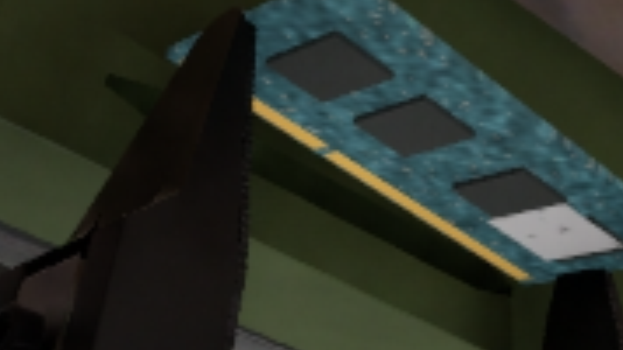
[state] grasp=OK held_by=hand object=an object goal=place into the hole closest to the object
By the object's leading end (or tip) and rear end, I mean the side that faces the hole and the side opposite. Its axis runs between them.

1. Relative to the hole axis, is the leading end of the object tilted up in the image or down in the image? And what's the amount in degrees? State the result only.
Up, 4°

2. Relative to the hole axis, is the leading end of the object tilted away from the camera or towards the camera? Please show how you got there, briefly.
If it were straight, the object would be seen about 41° from end-on
It's seen about 47° from end-on
Its rear end leans 47 - 41 = 6° away from the camera, so its leading end points towards the camera
=> Towards

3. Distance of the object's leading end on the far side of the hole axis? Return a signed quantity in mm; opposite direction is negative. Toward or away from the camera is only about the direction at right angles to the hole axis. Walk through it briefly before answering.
Leading end at (367, 181), hole at (331, 196)
Gap along the axis ≈ 5.7 mm
Pushed straight in, it lands at (341, 190)
Its miss has a component of 11.3 px away from the camera
Scale that way ≈ 5.75 px/mm
Offset = 11.3 / 5.75 = 2.0 mm
=> +2.0
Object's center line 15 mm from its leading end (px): (453, 157)
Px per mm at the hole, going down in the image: 7.5
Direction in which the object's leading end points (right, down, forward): [-0.72, 0.23, 0.66]
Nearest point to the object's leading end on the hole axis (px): (357, 187)
